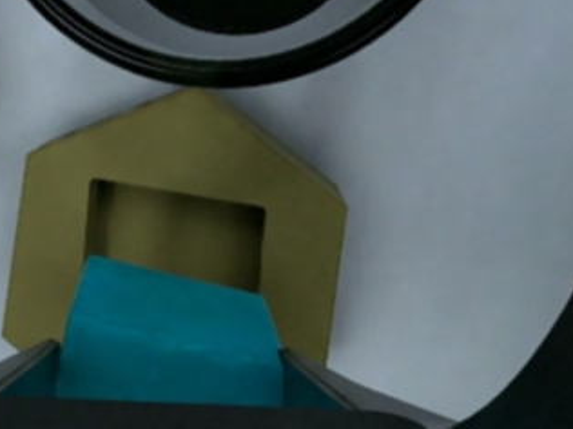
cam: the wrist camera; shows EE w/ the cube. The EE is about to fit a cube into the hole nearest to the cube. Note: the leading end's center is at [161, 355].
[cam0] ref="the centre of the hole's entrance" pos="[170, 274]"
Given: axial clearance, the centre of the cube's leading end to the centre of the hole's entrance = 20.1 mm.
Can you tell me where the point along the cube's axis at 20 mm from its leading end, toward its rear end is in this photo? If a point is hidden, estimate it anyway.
[162, 397]

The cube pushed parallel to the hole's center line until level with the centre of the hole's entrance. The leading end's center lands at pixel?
[170, 320]

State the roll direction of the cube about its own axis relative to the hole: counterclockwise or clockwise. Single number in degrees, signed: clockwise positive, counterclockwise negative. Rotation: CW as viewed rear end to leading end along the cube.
6

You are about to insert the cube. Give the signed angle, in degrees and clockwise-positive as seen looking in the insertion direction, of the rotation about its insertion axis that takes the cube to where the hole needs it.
-6°

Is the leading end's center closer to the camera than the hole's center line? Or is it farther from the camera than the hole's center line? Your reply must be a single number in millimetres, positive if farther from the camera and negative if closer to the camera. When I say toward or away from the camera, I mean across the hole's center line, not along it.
12

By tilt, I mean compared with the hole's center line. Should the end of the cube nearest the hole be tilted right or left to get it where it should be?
right

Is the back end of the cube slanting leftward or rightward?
It slants rightward.

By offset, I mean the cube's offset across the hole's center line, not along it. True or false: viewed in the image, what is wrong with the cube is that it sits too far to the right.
True

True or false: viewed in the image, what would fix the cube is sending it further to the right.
False
